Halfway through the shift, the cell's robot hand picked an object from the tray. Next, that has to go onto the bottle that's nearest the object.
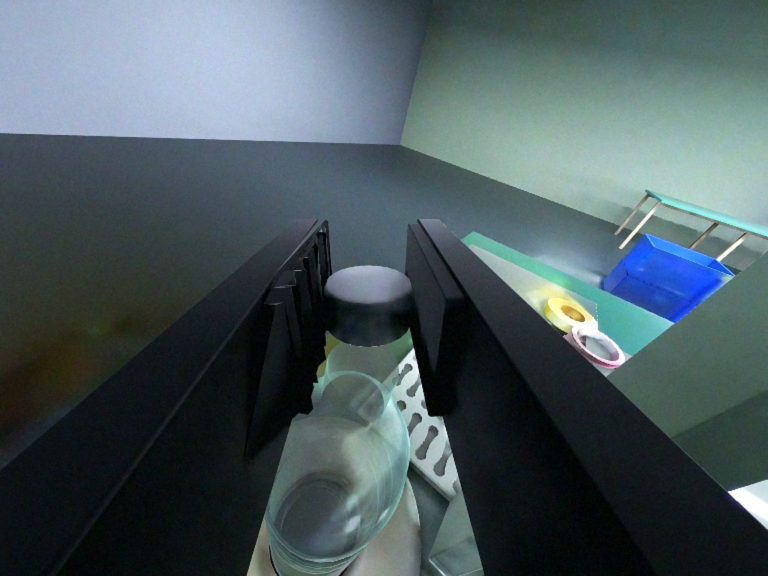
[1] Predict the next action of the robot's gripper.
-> Swing the object's rear end 13° right and 9° closer to the camera, pivoting on its bottom. Move the object 2.0 mm right and 8.5 mm closer to the camera. Then push it straight on.
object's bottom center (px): (368, 322)
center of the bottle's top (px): (363, 366)
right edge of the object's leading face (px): (410, 326)
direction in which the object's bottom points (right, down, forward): [-0.02, 0.89, 0.45]
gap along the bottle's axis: 9.6 mm
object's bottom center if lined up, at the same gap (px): (369, 345)
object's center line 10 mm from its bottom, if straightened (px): (375, 297)
